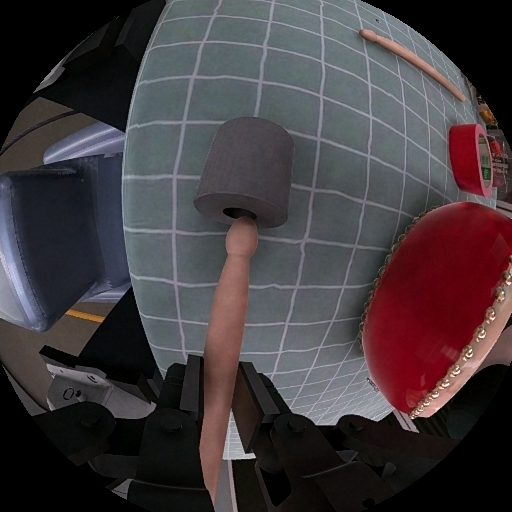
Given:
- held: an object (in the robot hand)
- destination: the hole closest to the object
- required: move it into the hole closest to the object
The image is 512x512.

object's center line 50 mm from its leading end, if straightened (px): (228, 325)
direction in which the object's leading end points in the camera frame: [0.16, -0.95, 0.26]
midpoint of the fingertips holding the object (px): (217, 384)
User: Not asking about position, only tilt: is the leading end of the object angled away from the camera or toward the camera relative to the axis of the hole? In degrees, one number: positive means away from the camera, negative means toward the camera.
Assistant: 7.7
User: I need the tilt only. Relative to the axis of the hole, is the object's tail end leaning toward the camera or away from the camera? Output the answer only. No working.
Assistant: toward
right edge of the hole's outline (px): (256, 217)
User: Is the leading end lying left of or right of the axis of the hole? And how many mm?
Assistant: right, 3.4 mm
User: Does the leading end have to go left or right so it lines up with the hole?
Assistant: left
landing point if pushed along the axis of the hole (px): (246, 215)
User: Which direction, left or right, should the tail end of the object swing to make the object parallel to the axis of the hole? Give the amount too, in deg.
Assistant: right, 1.4°
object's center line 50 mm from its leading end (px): (225, 328)
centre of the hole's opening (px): (239, 214)
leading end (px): (246, 218)
